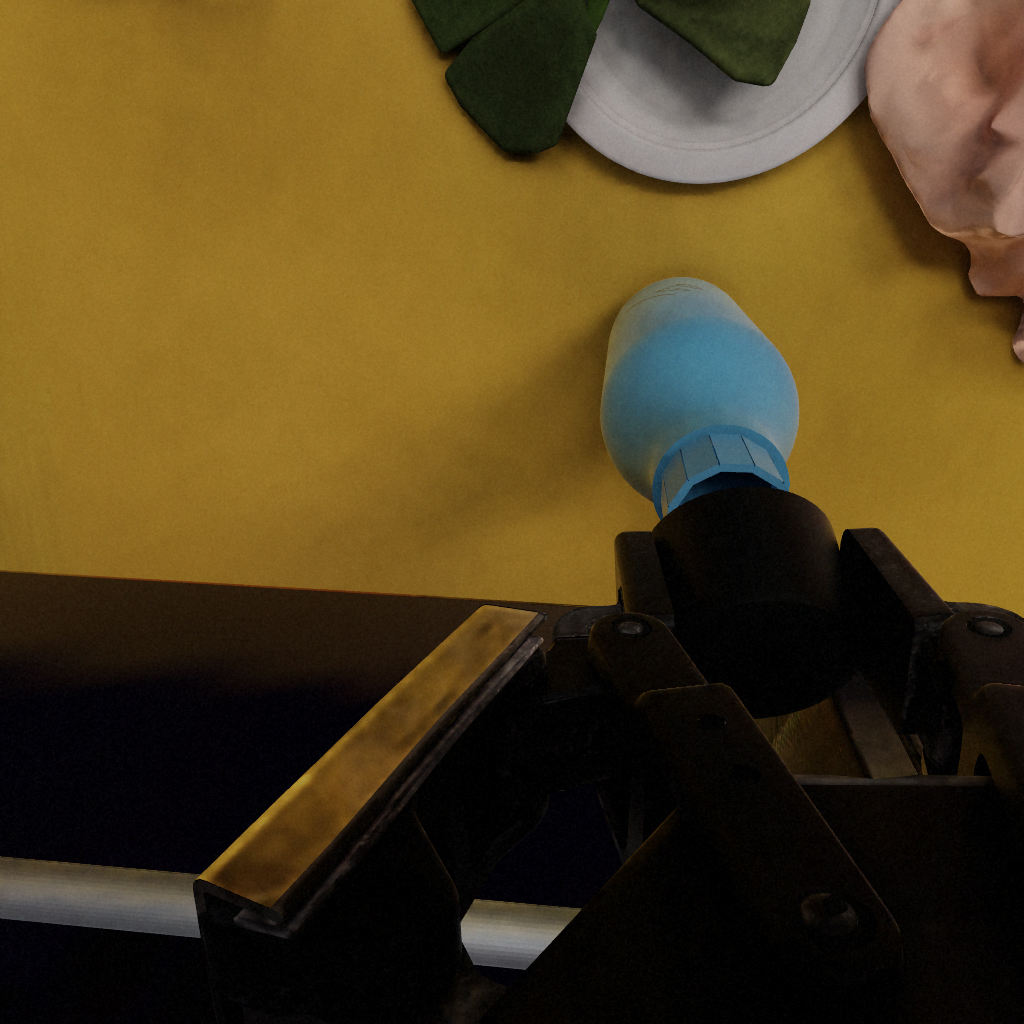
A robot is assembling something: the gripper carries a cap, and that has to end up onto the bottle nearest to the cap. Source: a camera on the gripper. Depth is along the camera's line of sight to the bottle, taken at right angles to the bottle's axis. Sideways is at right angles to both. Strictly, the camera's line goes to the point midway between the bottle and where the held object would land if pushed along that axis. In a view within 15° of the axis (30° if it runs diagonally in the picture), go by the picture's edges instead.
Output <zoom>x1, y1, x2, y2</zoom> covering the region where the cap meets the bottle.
<zoom>470, 350, 930, 810</zoom>
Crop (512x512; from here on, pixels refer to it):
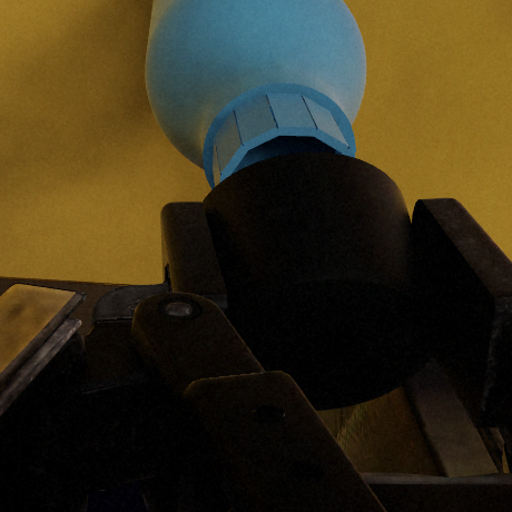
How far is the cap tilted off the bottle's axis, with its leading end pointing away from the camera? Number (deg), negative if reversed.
-22.8
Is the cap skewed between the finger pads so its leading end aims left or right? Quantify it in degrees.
right, 0.1°
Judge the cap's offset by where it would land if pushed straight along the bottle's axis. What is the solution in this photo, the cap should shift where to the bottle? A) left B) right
B
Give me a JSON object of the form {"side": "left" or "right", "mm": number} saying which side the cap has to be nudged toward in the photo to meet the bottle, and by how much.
{"side": "right", "mm": 0.8}
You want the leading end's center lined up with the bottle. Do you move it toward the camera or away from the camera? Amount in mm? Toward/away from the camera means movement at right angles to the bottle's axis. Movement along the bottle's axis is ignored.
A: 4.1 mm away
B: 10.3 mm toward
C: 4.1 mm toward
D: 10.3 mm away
D
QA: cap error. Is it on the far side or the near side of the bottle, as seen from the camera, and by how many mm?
Near side, 10.3 mm
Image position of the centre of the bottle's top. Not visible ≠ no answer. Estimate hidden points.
(291, 194)
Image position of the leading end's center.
(297, 227)
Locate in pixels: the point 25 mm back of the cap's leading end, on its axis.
(319, 342)
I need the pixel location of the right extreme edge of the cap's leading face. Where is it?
(405, 202)
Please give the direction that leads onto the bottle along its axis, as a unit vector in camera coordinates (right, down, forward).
[0.11, -0.37, 0.92]
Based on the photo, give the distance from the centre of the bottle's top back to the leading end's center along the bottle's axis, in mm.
38.3 mm
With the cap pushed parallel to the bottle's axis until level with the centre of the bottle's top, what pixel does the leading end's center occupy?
(273, 154)
